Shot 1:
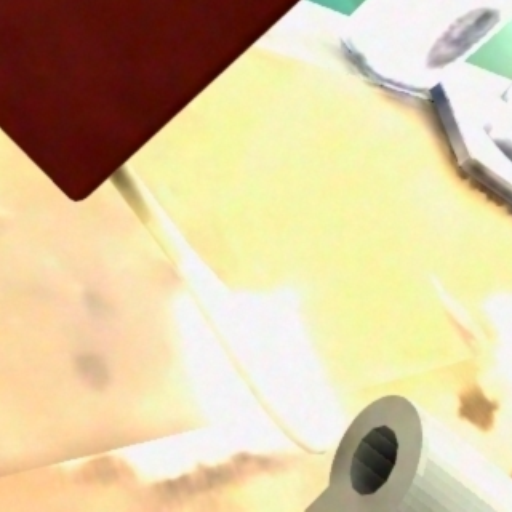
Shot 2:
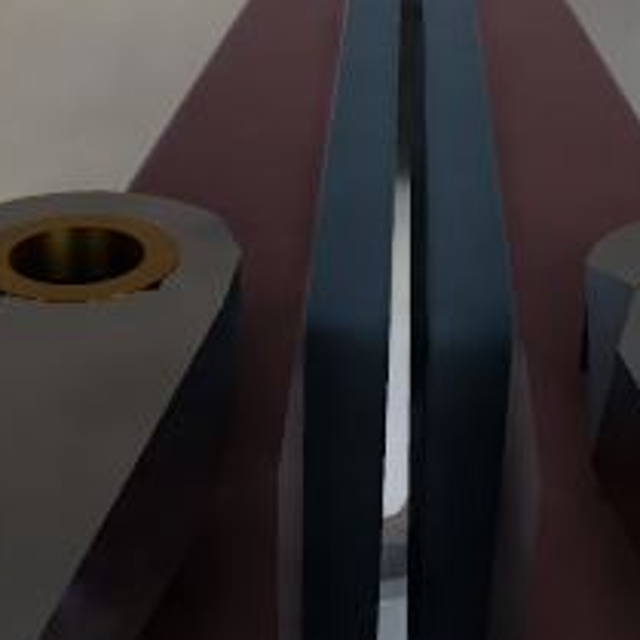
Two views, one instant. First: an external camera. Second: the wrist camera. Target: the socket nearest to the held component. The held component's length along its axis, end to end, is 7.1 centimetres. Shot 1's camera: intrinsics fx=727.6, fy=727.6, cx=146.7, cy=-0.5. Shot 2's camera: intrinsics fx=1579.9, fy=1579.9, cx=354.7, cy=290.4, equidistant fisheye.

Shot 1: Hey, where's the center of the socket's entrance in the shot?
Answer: (373, 459)
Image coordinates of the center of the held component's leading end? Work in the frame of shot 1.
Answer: (324, 449)
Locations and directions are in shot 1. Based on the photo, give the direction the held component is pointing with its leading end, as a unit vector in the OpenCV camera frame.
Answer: [0.59, 0.80, 0.01]
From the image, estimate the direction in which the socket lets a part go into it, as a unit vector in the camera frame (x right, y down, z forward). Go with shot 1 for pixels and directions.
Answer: [0.79, 0.62, 0.02]
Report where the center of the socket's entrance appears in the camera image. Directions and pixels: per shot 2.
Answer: (385, 561)
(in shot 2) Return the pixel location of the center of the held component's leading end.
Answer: (384, 512)
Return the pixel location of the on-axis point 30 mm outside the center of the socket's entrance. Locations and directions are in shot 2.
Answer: (352, 240)
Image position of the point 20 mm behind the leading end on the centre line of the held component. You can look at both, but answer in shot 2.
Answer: (393, 332)
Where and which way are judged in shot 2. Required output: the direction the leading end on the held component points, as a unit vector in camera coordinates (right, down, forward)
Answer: [-0.02, 0.81, 0.59]
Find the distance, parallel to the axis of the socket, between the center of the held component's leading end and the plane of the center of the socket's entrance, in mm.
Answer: 3.3 mm
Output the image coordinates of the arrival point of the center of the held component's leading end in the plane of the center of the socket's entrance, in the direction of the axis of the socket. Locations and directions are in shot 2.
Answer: (387, 544)
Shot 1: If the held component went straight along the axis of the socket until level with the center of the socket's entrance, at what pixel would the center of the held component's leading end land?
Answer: (352, 470)
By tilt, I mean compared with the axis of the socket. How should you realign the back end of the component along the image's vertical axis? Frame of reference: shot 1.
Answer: Tilt it down
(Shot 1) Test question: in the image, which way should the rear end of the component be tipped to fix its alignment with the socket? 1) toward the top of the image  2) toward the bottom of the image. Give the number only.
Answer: 2
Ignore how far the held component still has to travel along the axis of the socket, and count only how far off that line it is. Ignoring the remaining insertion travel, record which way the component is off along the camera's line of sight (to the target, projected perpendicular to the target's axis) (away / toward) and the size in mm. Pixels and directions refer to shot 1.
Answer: Away, 2.1 mm
